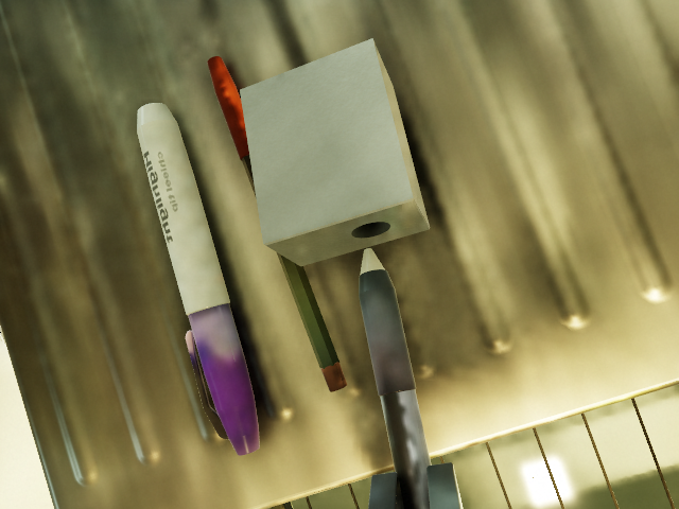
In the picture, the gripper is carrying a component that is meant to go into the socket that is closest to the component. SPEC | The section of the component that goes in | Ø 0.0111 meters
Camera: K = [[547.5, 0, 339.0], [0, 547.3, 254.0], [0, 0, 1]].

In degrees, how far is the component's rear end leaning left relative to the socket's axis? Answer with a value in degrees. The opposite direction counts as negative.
1

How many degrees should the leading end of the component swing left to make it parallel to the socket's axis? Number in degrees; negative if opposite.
1

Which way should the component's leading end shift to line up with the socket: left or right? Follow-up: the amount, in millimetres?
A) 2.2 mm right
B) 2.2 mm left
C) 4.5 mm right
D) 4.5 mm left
A

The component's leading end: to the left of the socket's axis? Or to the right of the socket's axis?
Left

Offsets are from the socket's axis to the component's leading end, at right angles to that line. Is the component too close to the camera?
No.

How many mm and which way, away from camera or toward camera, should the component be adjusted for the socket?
5.4 mm toward the camera.

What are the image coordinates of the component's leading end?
(367, 249)

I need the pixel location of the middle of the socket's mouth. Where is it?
(370, 230)

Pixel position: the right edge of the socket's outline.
(390, 225)

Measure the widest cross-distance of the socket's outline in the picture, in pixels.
40 px

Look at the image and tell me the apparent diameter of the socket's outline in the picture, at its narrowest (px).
14 px

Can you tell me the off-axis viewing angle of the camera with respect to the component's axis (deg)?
73°

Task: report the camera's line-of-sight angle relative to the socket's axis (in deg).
70°

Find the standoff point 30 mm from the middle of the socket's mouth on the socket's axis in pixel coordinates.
(392, 326)

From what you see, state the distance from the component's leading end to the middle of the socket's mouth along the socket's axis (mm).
3.9 mm

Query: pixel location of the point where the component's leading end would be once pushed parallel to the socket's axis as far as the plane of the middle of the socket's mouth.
(365, 237)
